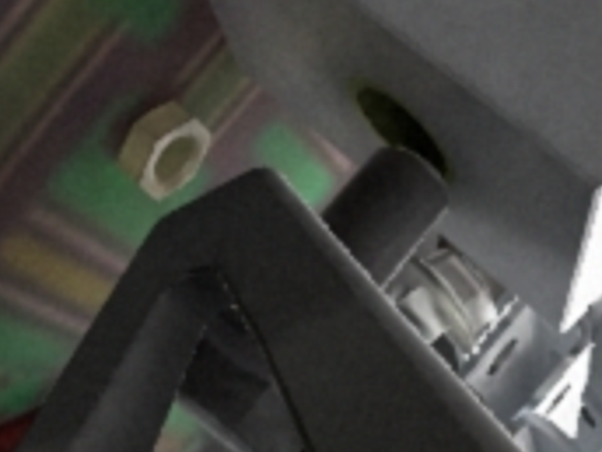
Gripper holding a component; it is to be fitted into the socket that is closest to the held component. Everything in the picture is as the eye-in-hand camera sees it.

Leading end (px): [418, 171]
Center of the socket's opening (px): [400, 132]
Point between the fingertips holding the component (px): [287, 278]
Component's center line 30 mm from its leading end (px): [245, 382]
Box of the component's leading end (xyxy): [381, 138, 455, 202]
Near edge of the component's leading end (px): [430, 159]
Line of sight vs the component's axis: 70°
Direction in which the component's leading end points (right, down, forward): [0.59, -0.75, 0.30]
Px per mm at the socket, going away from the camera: 2.7
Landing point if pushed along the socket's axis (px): [429, 158]
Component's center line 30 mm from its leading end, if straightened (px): [227, 368]
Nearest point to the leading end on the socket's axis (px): [388, 144]

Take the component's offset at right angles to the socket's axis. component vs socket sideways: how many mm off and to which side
4.4 mm, right

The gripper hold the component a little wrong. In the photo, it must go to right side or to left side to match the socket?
Left side

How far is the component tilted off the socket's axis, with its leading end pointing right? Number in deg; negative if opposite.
-4

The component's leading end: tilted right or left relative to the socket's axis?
Left

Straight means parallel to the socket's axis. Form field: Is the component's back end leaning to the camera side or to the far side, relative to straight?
The back end leans 4° to the camera side.

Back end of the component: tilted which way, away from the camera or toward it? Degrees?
Toward the camera, 4°
